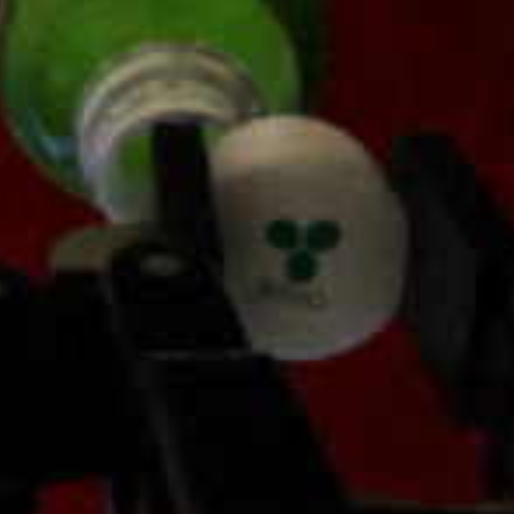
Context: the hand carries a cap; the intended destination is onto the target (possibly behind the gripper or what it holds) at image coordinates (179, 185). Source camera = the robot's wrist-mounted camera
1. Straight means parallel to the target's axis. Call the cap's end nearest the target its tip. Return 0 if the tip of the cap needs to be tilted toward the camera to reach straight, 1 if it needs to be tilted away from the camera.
0

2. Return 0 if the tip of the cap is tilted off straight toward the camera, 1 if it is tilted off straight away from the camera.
1

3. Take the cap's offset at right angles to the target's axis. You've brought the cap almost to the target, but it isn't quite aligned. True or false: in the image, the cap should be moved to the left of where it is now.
True

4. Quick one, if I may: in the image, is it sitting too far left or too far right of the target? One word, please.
right

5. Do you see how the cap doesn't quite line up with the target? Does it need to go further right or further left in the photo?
It needs to go further left.

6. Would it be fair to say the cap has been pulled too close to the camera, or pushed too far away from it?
pushed

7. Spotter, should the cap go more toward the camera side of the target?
Yes

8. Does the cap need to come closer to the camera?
Yes.
